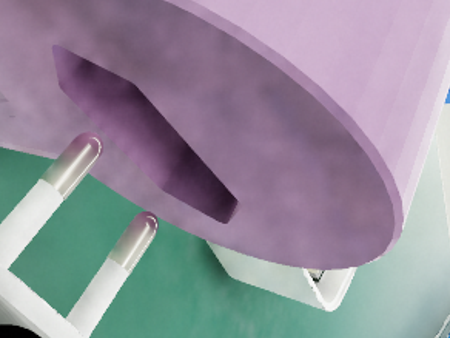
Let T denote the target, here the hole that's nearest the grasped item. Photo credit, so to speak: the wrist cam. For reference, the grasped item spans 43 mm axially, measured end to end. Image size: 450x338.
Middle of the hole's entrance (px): (150, 146)
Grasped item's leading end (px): (127, 177)
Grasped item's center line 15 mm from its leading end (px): (58, 270)
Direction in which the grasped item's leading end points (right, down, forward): [0.57, -0.71, 0.42]
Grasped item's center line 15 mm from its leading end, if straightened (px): (66, 276)
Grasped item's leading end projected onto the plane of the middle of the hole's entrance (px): (135, 163)
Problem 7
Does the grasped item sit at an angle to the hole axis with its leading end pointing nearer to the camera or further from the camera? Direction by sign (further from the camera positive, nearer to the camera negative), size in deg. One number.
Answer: 1.4
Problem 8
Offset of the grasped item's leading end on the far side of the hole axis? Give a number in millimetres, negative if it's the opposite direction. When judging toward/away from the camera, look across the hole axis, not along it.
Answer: 8.5
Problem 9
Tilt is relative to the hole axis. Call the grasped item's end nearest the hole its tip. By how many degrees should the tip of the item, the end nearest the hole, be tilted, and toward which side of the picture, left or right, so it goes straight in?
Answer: 4.7° to the left
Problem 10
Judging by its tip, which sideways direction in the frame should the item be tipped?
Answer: Left
